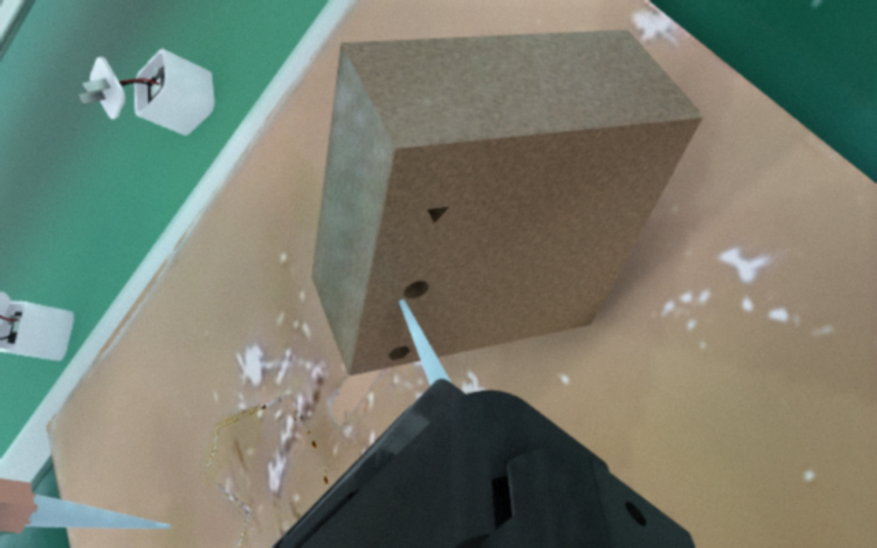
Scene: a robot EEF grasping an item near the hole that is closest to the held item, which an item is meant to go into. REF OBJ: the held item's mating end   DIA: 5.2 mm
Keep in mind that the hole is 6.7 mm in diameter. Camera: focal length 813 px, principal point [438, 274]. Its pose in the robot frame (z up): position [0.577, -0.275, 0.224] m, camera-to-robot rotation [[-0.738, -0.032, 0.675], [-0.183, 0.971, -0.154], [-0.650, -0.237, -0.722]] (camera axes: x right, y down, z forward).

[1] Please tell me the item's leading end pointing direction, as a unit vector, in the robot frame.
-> [0.73, -0.68, -0.10]
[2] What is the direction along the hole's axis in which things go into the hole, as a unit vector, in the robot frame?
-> [0.68, -0.74, 0.00]
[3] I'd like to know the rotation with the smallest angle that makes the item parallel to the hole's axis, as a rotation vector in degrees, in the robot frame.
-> [-4, -4, -4]
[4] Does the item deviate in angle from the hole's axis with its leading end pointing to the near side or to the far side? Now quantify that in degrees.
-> 7.1° to the far side
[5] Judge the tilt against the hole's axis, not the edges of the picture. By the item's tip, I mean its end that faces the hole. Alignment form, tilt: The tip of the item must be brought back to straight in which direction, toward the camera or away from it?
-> The tip must be brought back 7.1° toward the camera.
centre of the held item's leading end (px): [401, 301]
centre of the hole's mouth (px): [416, 289]
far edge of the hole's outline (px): [419, 296]
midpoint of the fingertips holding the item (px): [446, 411]
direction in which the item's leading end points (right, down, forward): [-0.35, -0.66, 0.67]
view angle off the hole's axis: 55.5°
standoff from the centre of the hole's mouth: 1 mm
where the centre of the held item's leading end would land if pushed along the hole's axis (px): [400, 298]
